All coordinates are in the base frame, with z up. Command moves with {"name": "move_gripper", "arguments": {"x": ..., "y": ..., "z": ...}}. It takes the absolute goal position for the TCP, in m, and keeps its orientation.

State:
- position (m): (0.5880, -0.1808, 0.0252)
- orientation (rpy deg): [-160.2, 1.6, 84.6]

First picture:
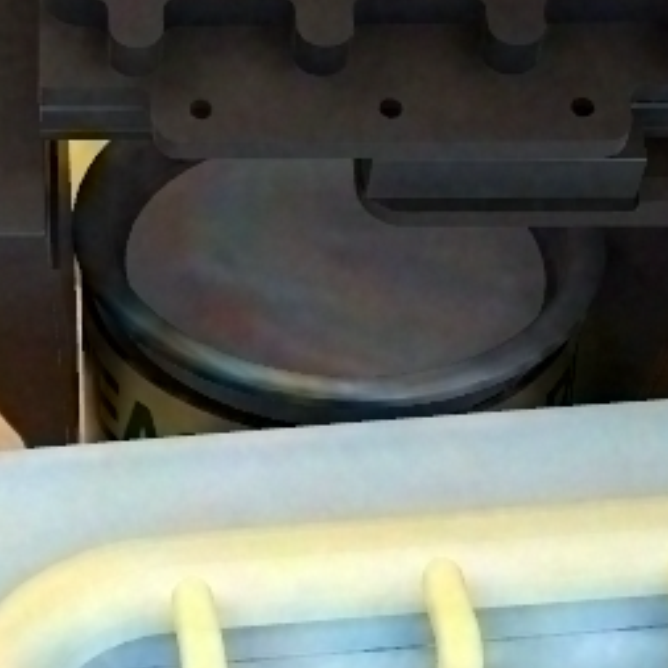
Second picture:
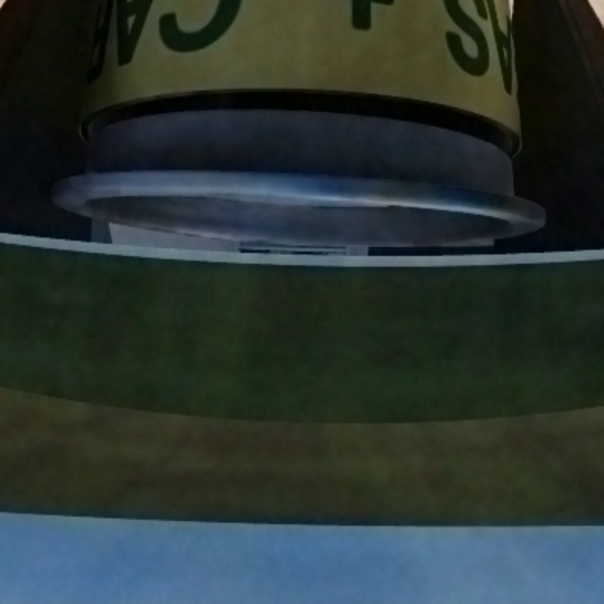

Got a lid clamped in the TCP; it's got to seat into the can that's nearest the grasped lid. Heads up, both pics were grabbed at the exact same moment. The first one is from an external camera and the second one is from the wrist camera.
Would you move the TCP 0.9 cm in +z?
{"name": "move_gripper", "arguments": {"x": 0.5880, "y": -0.1808, "z": 0.0342}}
